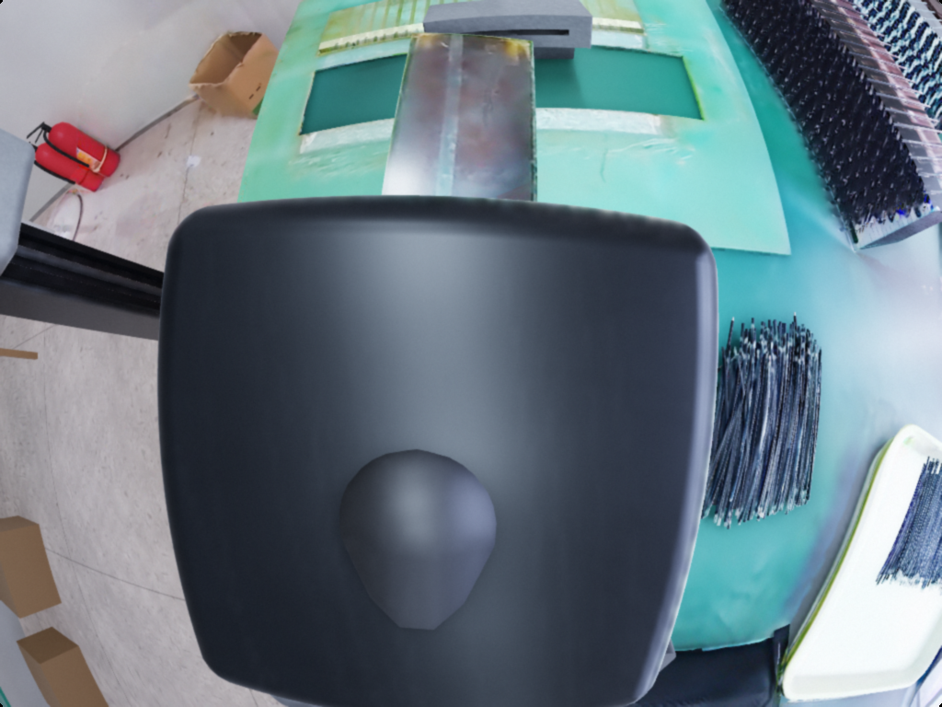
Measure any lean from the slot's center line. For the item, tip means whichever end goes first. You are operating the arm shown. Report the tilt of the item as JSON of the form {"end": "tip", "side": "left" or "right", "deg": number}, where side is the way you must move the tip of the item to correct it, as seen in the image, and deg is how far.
{"end": "tip", "side": "left", "deg": 4}
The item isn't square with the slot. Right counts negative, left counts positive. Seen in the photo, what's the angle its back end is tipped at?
4°
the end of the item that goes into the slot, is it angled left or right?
right
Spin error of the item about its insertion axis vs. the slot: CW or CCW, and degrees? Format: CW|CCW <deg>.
CW 10
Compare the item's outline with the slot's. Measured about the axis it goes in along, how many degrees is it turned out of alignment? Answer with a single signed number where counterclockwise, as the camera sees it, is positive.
-10 degrees
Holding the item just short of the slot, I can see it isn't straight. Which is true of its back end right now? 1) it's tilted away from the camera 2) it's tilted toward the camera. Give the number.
1
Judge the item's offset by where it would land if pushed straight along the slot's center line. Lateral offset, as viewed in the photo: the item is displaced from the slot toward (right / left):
Left
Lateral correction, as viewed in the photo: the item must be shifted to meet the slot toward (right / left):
Right
